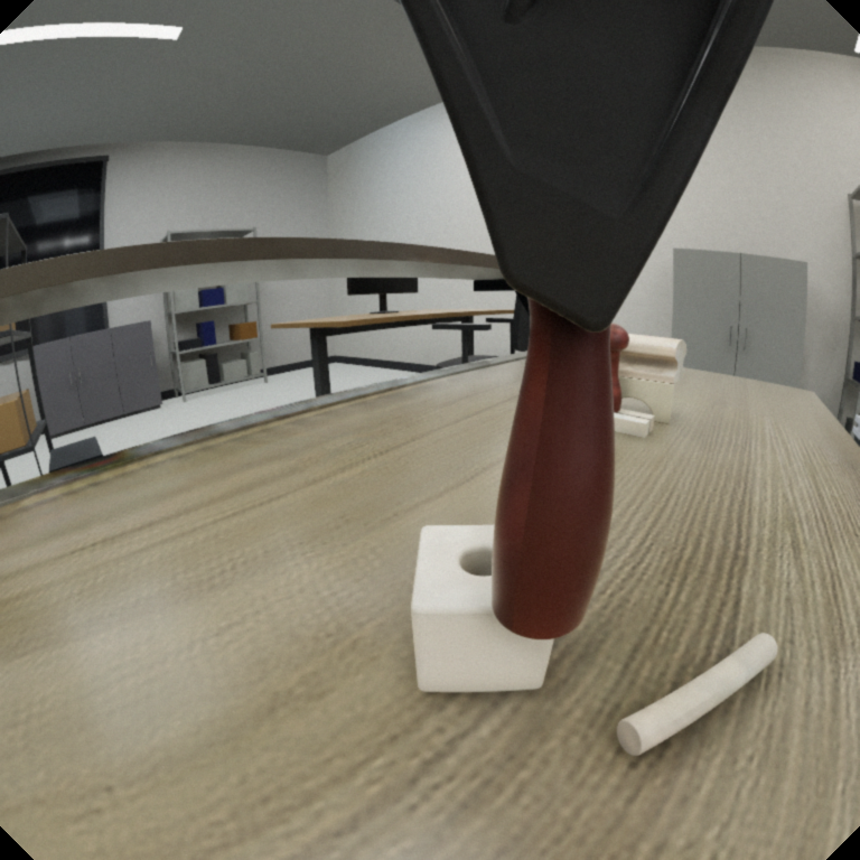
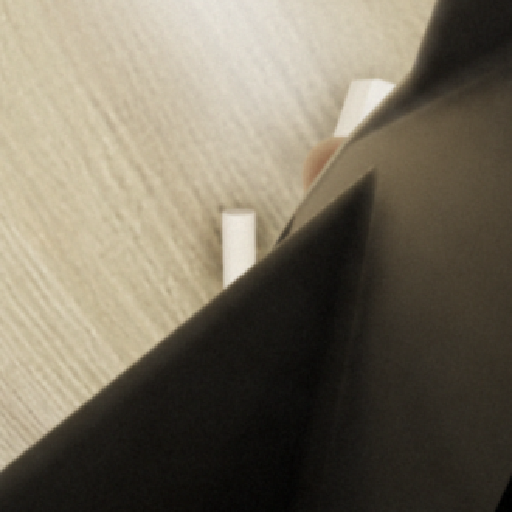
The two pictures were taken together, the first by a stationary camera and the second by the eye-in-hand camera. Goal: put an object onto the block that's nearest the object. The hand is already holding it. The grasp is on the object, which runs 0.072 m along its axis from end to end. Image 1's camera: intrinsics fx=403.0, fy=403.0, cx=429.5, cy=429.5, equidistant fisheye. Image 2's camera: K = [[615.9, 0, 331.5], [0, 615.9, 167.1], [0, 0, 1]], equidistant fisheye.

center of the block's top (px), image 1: (484, 559)
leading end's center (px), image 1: (538, 607)
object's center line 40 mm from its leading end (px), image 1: (567, 388)
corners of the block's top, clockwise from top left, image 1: (421, 523), (538, 521), (566, 603), (409, 607)
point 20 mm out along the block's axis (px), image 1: (487, 474)
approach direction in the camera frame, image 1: [0.03, 0.95, 0.32]
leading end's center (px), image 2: (339, 173)
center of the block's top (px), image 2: (414, 156)
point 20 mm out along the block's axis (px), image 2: (442, 167)
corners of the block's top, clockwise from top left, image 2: (374, 76), (489, 117), (451, 232), (334, 197)
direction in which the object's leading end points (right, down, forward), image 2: [-0.14, -0.14, 0.98]
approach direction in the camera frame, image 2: [-0.15, -0.12, 0.98]
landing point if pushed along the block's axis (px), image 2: (338, 173)
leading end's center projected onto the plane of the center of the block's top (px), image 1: (538, 608)
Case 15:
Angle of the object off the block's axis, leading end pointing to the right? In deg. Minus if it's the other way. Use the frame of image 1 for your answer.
-1
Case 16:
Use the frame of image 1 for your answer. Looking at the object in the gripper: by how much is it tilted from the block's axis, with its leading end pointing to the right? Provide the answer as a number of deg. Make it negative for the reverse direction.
-1
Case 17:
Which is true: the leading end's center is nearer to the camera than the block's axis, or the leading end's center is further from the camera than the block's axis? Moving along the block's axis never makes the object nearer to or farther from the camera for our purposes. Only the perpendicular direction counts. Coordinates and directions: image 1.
nearer
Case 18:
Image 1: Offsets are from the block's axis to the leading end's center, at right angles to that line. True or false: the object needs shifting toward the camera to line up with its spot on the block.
False
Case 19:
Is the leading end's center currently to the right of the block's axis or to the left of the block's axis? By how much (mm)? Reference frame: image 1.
right, 11.6 mm
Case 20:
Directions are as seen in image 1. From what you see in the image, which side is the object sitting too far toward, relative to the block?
The right
